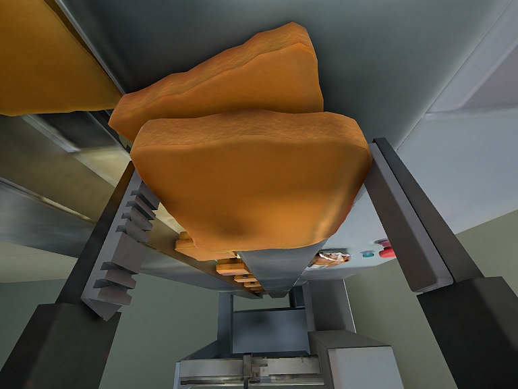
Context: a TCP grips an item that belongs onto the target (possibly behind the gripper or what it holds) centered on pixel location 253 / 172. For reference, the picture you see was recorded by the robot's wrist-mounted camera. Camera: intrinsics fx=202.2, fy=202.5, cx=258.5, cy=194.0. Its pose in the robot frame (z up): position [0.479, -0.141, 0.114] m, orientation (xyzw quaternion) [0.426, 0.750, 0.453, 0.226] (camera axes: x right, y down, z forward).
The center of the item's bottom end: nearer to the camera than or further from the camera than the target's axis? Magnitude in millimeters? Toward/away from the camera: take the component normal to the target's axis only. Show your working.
Leading end at (260, 193), target at (253, 172)
Gap along the axis ≈ 5.8 mm
Pushed straight on, it lands at (260, 183)
Its miss has a component of 11.2 px further from the camera
Scale that way ≈ 1.16 px/mm
Offset = 11.2 / 1.16 = 9.7 mm
Answer: 9.7 mm further
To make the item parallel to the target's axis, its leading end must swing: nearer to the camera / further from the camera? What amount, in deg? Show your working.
Leading end at (260, 193)
10 mm back along its center line: (261, 211)
If it were straight, that would be at (261, 212)
The difference has a component of 0.6 px nearer to the camera
At about 0.89 px/mm, that's 0.6 / 0.89 = 0.7 mm
Its rear end leans asin(0.7 / 10) = 4° that way, so its leading end points further from the camera
Answer: 4° nearer
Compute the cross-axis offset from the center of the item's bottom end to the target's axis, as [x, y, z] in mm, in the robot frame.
[-6.4, -7.8, 0.0]
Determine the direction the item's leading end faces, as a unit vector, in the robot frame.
[0.06, 0.03, -1.00]
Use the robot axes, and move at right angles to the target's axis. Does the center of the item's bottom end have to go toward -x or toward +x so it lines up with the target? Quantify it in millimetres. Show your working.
Move to the right ≈ -3.0 mm, along [-0.55, 0.83, 0.00]
Move further from the camera ≈ -9.6 mm, along [0.83, 0.55, 0.00]
x: -3.0 × -0.55 + -9.6 × 0.83 = -6.3 mm
Answer: 6.3 mm -x
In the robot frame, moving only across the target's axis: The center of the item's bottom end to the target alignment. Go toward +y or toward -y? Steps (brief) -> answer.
Move to the right ≈ -3.0 mm, along [-0.55, 0.83, 0.00]
Move further from the camera ≈ -9.6 mm, along [0.83, 0.55, 0.00]
y: -3.0 × 0.83 + -9.6 × 0.55 = -7.8 mm
Answer: -y
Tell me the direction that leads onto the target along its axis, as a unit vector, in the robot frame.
[0.00, 0.00, -1.00]
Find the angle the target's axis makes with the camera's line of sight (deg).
55
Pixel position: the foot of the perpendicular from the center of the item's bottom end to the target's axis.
(253, 183)
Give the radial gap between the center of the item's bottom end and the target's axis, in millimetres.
10.1
